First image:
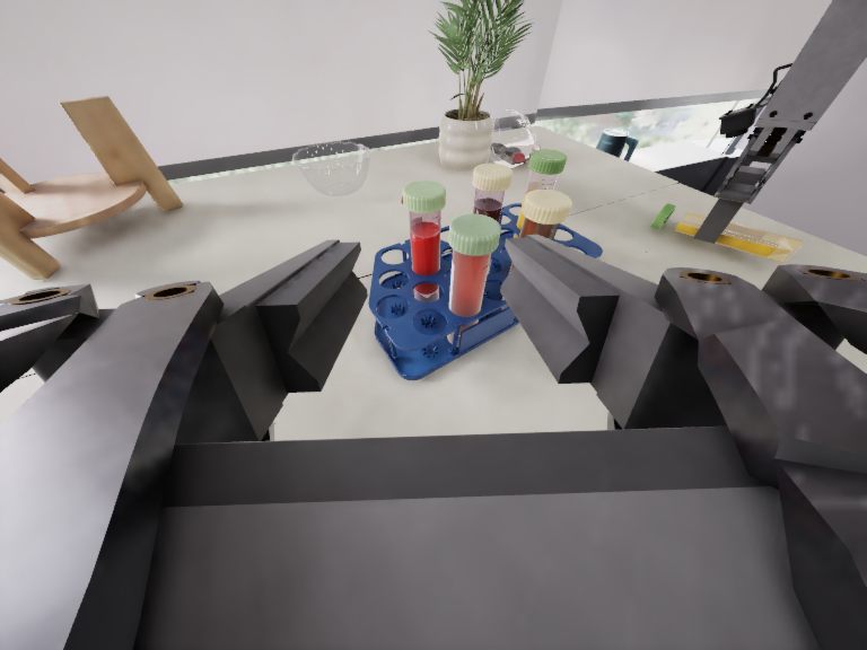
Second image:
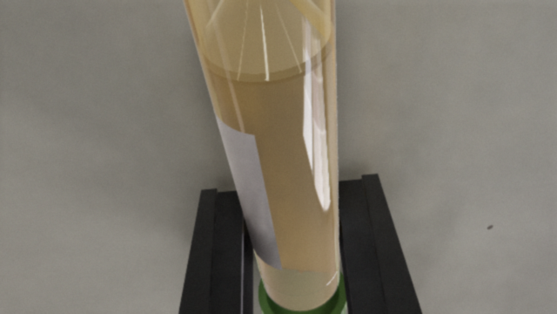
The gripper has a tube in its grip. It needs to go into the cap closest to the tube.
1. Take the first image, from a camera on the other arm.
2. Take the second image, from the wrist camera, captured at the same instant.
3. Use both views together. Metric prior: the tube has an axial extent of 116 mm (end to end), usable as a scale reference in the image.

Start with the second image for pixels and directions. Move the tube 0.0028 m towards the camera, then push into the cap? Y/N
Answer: No. That move goes the wrong way. Tilt the tube's rear end 4 degrees away from the camera, pivoting on its leading end. Shift the tube 0.0028 m away from the camera. Then guide it straight in.
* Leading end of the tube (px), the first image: (680, 220)
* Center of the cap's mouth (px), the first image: (667, 218)
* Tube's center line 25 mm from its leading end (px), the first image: (702, 226)
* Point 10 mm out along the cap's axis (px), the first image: (675, 221)
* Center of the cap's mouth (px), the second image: (302, 290)
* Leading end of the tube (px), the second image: (300, 274)
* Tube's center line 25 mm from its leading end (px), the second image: (295, 237)
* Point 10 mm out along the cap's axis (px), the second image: (300, 276)
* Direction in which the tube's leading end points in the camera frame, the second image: [0.11, 0.65, 0.75]
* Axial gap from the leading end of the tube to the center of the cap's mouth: 0.0158 m
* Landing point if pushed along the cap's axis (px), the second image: (303, 296)
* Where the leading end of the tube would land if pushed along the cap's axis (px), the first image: (668, 216)
